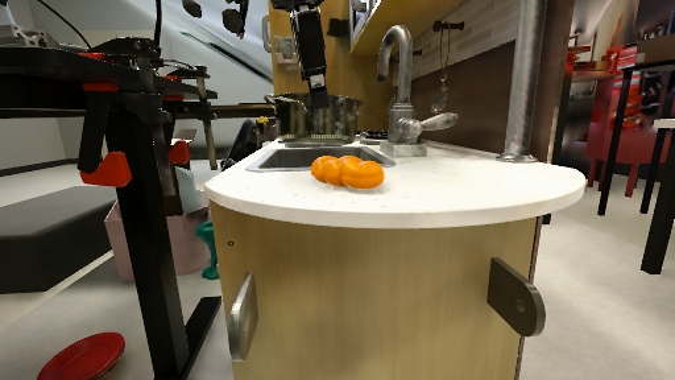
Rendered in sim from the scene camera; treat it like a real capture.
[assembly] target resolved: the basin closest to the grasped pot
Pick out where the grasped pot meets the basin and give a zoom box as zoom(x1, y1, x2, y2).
zoom(140, 0, 450, 310)
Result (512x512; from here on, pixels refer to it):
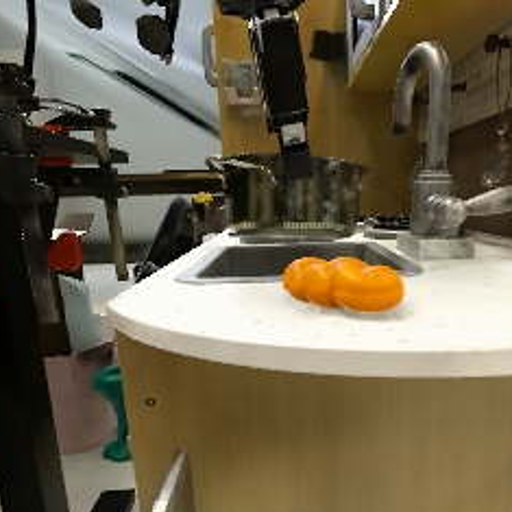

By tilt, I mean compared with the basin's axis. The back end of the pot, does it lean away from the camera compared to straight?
Yes

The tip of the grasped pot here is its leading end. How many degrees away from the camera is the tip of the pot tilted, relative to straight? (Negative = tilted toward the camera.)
-6°

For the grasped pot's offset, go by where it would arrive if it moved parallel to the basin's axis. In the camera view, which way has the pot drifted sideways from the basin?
To the left

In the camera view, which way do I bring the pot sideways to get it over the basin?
To the right
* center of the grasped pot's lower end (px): [291, 237]
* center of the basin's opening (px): [298, 255]
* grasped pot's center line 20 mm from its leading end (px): [292, 214]
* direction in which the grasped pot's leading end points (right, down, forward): [-0.04, 0.99, 0.12]
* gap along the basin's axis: 19.4 mm
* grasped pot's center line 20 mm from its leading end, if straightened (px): [290, 214]
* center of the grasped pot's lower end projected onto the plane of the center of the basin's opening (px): [292, 258]
